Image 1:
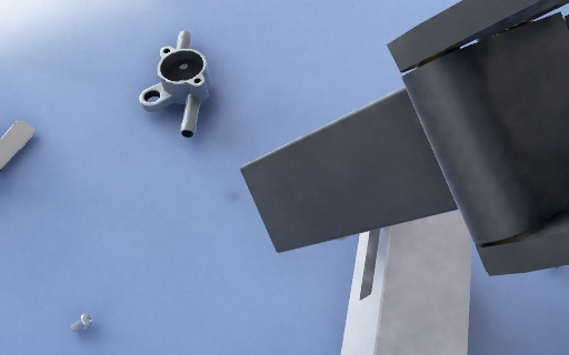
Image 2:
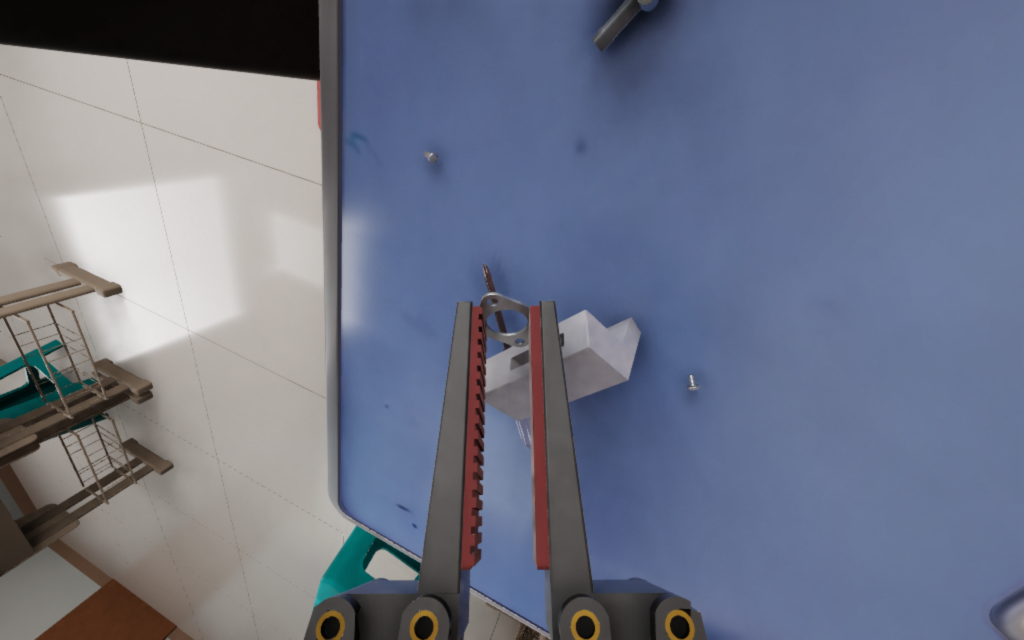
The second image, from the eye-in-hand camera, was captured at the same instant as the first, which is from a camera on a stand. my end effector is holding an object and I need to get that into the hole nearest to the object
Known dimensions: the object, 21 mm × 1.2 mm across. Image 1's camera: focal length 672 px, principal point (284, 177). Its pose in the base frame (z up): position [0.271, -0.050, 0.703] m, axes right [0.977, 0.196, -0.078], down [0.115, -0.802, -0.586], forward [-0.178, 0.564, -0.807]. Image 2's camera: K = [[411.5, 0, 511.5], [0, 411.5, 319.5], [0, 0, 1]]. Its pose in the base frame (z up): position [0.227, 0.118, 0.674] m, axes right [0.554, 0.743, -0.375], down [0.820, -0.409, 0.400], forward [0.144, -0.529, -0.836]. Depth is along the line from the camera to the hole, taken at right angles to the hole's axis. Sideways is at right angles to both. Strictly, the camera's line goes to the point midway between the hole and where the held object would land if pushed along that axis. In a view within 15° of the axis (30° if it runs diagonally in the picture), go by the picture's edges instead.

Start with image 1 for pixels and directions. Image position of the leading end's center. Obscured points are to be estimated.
(349, 236)

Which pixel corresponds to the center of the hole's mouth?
(371, 253)

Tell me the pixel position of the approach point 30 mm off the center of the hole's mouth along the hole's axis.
(269, 210)

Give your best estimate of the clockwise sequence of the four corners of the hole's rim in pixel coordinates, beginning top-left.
(371, 216), (383, 207), (371, 293), (359, 301)

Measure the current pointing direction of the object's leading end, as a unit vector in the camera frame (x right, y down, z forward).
[0.74, 0.67, 0.09]

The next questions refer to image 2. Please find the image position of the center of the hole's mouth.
(536, 352)

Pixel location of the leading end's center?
(523, 345)

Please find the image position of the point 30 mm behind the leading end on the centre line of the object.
(488, 294)

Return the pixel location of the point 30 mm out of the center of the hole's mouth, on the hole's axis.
(479, 310)

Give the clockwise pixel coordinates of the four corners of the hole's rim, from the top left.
(510, 358), (563, 332), (564, 345), (509, 371)

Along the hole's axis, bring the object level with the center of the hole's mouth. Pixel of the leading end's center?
(537, 356)

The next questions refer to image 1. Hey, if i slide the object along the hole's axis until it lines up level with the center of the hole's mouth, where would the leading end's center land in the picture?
(376, 247)

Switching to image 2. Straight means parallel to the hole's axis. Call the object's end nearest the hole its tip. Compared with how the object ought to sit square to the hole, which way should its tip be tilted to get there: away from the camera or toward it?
Toward it

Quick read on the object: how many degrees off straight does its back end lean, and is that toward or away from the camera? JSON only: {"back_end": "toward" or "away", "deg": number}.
{"back_end": "toward", "deg": 16}

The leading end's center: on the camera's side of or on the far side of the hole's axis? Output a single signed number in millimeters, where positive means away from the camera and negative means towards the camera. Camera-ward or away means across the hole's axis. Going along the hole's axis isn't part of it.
-2.1

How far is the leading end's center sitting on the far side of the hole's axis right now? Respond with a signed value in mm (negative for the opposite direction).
-2.1

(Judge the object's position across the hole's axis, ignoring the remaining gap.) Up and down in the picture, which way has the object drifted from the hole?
Down
